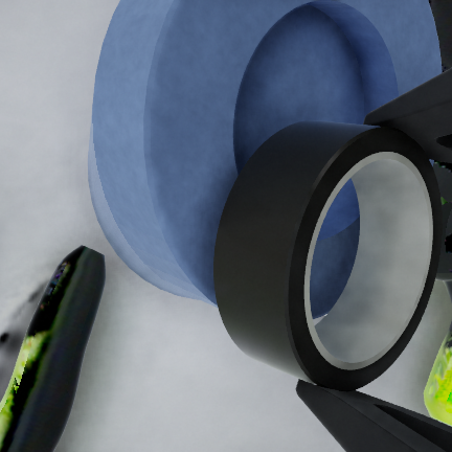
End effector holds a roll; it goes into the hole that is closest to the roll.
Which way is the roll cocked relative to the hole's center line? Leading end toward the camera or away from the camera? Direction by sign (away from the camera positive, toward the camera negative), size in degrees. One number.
-4
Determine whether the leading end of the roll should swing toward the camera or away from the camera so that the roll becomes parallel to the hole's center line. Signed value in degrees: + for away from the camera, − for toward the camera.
+4
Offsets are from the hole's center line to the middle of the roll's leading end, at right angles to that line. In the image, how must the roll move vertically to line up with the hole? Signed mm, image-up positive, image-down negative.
+25.5 mm
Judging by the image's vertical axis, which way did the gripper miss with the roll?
Down
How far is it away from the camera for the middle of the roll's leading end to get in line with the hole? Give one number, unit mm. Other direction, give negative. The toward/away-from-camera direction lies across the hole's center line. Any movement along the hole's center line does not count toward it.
+5.6
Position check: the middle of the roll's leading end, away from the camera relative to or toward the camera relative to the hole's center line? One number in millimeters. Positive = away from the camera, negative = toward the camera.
-5.6
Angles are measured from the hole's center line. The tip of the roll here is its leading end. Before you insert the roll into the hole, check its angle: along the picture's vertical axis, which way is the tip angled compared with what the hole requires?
Down
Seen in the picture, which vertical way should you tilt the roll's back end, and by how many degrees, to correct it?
Down, 2°
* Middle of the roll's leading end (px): [304, 244]
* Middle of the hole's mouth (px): [325, 125]
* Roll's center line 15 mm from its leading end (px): [363, 259]
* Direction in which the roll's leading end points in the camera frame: [-0.75, -0.17, 0.63]
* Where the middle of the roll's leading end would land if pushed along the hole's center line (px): [282, 237]
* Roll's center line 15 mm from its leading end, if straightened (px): [359, 261]
